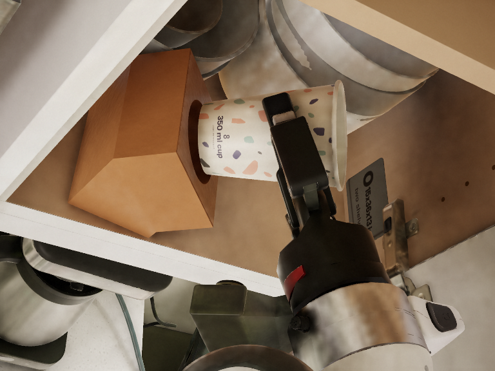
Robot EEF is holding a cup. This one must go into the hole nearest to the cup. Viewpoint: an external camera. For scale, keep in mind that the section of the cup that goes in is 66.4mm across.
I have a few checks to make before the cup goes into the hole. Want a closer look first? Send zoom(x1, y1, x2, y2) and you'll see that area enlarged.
zoom(110, 0, 370, 260)
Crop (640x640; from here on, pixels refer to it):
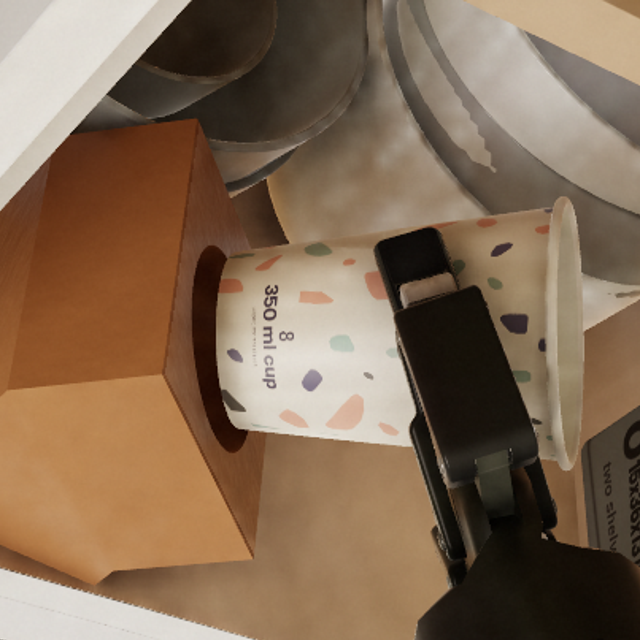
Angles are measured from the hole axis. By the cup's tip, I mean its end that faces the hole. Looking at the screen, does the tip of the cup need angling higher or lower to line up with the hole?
Lower
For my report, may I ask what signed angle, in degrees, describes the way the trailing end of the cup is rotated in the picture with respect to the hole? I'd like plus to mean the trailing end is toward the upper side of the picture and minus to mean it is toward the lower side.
-5°
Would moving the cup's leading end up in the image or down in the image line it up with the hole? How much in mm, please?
down, 2.3 mm
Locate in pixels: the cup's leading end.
(238, 340)
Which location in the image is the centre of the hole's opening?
(223, 349)
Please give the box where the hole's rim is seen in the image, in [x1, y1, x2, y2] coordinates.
[191, 245, 252, 452]
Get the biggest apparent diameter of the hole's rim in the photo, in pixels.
209 px
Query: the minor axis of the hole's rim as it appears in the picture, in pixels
57 px
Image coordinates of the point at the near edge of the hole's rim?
(193, 352)
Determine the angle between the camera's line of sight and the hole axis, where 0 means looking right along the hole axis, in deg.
74°
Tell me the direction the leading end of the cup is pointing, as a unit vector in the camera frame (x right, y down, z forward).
[-0.98, 0.01, 0.20]
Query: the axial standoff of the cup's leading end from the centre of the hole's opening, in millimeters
4.6 mm
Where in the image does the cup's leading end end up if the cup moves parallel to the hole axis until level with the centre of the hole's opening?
(225, 342)
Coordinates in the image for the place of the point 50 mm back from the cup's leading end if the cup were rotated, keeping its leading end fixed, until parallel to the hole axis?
(384, 325)
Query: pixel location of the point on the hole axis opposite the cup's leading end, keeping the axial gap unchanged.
(236, 348)
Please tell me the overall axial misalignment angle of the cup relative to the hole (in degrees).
5°
